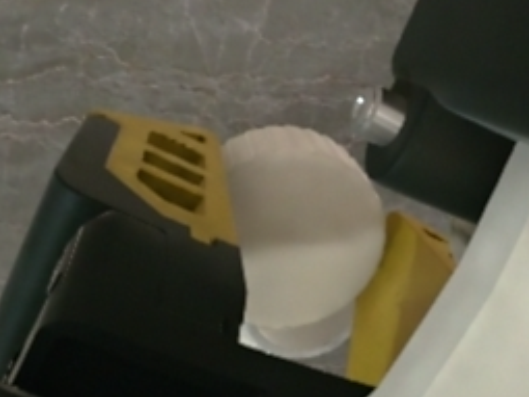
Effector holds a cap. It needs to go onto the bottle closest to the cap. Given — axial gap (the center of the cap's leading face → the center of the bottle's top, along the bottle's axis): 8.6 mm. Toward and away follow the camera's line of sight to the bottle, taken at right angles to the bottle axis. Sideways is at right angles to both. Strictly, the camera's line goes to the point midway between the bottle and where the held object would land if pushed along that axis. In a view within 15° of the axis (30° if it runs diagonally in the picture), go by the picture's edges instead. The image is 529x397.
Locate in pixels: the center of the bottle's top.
[308, 290]
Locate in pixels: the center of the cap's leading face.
[277, 215]
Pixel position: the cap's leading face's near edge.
[195, 171]
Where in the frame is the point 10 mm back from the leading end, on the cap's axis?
[285, 234]
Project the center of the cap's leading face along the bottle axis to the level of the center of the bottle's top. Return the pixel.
[263, 209]
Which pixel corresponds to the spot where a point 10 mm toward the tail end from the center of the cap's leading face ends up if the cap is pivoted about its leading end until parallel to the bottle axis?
[296, 222]
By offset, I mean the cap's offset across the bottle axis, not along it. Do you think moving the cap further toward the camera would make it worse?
Yes
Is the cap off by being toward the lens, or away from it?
Toward the lens, 20 mm.
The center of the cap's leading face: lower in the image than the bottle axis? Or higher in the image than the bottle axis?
Higher
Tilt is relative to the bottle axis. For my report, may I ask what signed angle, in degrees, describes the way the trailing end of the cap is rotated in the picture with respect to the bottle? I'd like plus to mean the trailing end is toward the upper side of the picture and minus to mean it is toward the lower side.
-20°
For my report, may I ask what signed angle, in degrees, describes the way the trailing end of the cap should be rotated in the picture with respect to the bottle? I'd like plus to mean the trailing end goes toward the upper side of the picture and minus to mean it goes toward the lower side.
+20°
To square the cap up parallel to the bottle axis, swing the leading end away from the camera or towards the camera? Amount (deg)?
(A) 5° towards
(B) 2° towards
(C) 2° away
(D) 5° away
A
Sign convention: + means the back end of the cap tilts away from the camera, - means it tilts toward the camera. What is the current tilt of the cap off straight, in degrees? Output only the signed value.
-5
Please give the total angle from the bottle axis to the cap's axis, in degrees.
20
